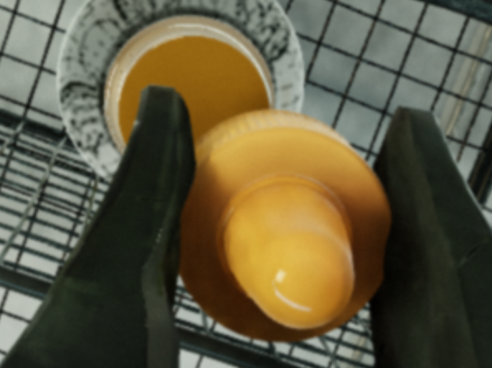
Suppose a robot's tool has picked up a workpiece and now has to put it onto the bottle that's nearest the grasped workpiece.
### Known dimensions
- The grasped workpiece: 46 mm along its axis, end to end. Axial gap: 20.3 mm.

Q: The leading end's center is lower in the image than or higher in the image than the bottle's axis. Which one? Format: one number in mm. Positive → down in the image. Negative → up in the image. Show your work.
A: Leading end at [270, 211], bottle at [193, 112]
Gap along the axis ≈ 20.3 mm
Pushed straight on, it lands at [256, 189]
Its miss has a component of 76.6 px down in the image
Scale that way ≈ 5.92 px/mm
Offset = 76.6 / 5.92 = 12.9 mm
So: 12.9

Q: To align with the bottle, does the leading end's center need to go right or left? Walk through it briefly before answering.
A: Leading end at [270, 211], bottle at [193, 112]
Gap along the axis ≈ 20.3 mm
Pushed straight on, it lands at [256, 189]
Its miss has a component of 64.0 px right
Scale that way ≈ 5.97 px/mm
Offset = 64.0 / 5.97 = 10.7 mm
So: left

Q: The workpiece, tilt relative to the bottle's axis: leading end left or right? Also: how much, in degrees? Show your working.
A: Leading end at [270, 211]
30 mm back along its center line: [291, 256]
If it were straight, that would be at [297, 256]
The difference has a component of 5.7 px left
At about 8.05 px/mm, that's 5.7 / 8.05 = 0.7 mm
Its tail end leans asin(0.7 / 30) = 1° that way, so its leading end points right
So: right, 1°
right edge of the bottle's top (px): [270, 112]
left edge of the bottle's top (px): [117, 112]
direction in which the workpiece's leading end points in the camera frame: [0.03, -0.17, 0.99]
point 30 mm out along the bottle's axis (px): [203, 133]
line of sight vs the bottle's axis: 6°
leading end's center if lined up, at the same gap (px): [199, 125]
